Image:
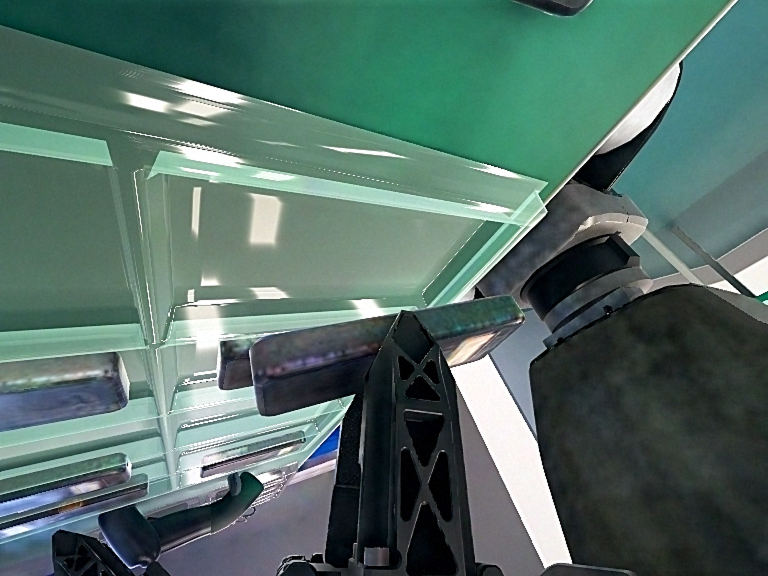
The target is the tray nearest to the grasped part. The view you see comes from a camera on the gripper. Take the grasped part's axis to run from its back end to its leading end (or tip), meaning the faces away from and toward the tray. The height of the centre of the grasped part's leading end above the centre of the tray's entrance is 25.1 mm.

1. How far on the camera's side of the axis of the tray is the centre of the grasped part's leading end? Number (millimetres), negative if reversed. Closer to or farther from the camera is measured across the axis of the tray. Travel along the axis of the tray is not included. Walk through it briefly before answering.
Leading end at [390, 336], tray at [357, 279]
Gap along the axis ≈ 25.1 mm
Pushed straight in, it lands at [372, 291]
Its miss has a component of 16.3 px further from the camera
Scale that way ≈ 1.13 px/mm
Offset = 16.3 / 1.13 = 14.4 mm
Answer: -14.4
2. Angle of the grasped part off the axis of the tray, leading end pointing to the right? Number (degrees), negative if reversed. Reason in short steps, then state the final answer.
Leading end at [390, 336]
10 mm back along its center line: [398, 356]
If it were straight, that would be at [398, 356]
The difference has a component of 0.1 px to the left
At about 2.33 px/mm, that's 0.1 / 2.33 = 0.0 mm
Its back end leans asin(0.0 / 10) = 0° that way
Answer: 0
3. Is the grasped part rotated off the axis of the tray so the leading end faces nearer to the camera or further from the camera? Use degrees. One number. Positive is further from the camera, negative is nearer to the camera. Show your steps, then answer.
If it were straight, the grasped part would be seen about 69° from end-on
It's seen about 68° from end-on
Its back end leans 69 - 68 = 1° nearer to the camera, so its leading end points further from the camera
Answer: 1
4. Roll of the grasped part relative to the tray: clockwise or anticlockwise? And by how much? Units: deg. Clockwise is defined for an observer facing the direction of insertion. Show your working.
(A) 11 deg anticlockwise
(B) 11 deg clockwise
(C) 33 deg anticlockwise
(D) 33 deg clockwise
Across its leading end, its midline runs from [254, 364] to [489, 316]
Matched to the tray, that would run from [255, 350] to [477, 326]
So it's rolled about 11° anticlockwise
Answer: A
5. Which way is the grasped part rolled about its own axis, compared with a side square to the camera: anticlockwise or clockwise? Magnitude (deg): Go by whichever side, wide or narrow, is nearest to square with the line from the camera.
clockwise, 25 deg
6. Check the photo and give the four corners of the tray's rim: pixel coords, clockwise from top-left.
[139, 169], [524, 225], [434, 317], [159, 342]
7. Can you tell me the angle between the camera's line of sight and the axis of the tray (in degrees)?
57 deg
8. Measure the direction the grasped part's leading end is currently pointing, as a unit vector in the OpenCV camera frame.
[-0.33, -0.79, 0.51]
